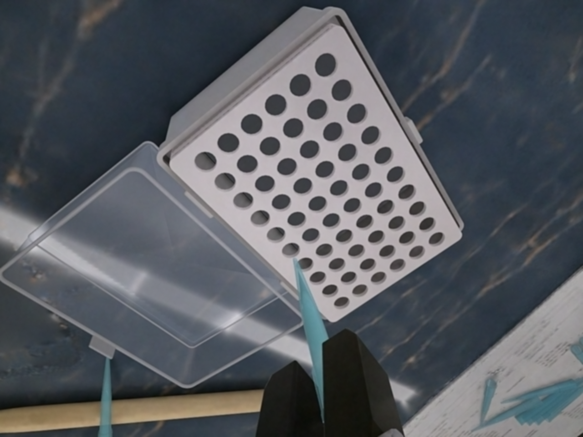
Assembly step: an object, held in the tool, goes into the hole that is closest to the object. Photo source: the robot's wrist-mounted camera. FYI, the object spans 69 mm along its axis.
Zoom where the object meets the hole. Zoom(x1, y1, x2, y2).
zoom(240, 180, 360, 300)
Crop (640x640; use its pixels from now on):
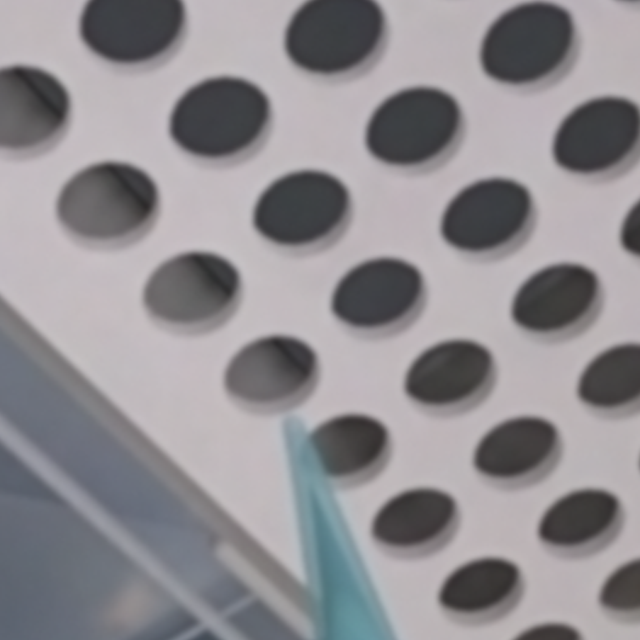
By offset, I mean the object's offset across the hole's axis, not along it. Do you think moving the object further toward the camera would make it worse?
Yes
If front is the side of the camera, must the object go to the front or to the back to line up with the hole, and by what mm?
To the back, 1.8 mm.
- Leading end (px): [292, 422]
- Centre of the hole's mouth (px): [272, 377]
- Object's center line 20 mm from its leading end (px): [343, 598]
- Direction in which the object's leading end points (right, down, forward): [-0.16, -0.51, 0.85]
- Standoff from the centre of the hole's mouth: 8.6 mm
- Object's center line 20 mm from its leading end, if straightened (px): [350, 597]
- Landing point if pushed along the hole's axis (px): [270, 358]
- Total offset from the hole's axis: 1.8 mm
